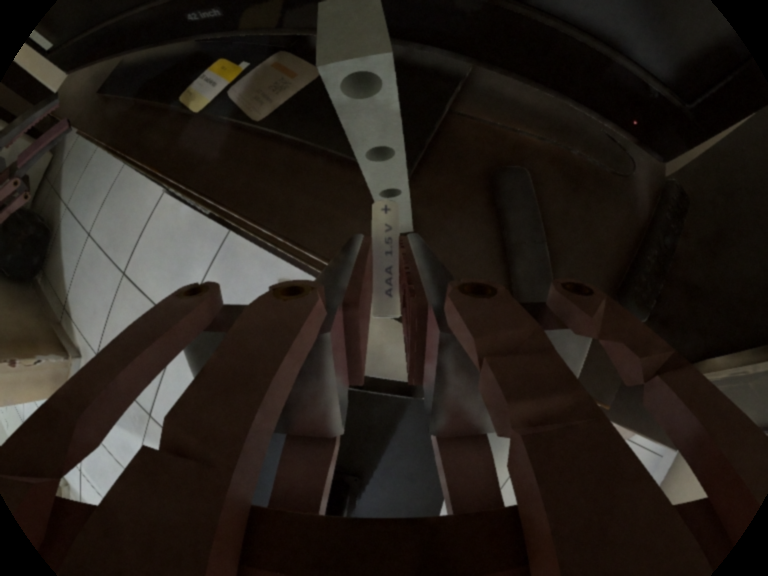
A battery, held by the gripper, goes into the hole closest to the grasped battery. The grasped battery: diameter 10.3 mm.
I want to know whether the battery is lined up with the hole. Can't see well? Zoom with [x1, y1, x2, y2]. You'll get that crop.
[300, 100, 490, 290]
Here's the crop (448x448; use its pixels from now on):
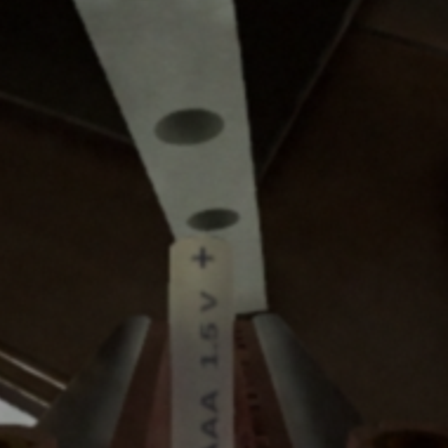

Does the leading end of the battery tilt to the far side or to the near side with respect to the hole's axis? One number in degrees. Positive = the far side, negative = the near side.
+2

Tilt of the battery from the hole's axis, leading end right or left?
right

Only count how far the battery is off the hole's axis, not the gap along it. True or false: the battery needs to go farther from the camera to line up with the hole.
False

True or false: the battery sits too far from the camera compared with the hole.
True

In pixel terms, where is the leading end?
(201, 240)

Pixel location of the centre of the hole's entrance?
(189, 127)

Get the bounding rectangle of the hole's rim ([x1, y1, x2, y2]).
[153, 108, 224, 145]

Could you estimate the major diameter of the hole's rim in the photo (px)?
71 px

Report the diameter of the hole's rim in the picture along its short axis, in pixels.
36 px

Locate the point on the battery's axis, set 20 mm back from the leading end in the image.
(202, 357)

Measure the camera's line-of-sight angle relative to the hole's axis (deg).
58°

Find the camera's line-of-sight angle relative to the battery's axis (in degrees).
66°

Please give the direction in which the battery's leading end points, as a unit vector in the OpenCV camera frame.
[0.00, -0.99, 0.13]

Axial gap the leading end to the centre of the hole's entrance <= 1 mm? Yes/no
no

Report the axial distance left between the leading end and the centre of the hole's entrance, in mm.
20.5 mm

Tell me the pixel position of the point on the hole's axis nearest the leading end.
(202, 234)

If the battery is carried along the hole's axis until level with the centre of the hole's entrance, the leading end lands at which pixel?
(188, 135)

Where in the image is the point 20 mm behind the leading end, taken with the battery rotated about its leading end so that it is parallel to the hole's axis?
(215, 357)
